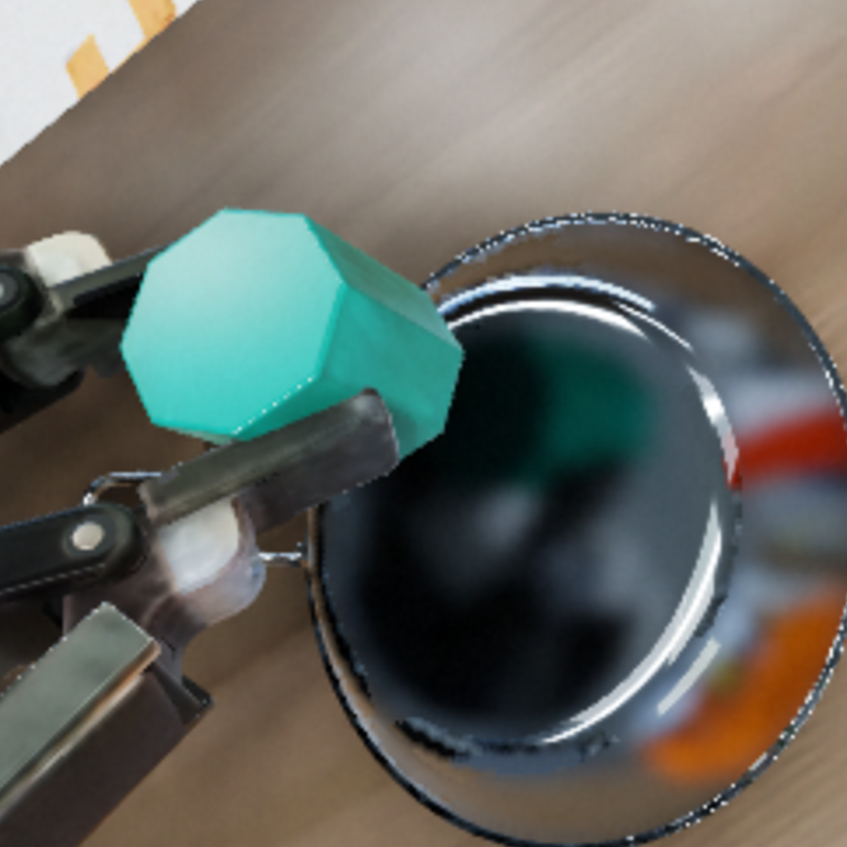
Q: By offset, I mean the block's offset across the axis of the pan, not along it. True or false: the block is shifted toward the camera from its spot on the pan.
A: False
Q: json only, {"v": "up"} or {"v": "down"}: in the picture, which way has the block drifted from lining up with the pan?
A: {"v": "up"}
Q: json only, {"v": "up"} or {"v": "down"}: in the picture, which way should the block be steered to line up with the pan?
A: {"v": "down"}
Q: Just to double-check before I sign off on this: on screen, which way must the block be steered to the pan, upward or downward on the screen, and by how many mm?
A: Downward, 21 mm
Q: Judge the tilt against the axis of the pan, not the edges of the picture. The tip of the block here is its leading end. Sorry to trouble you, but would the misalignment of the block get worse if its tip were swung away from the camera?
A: Yes
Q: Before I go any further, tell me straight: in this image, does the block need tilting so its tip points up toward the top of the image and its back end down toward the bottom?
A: Yes
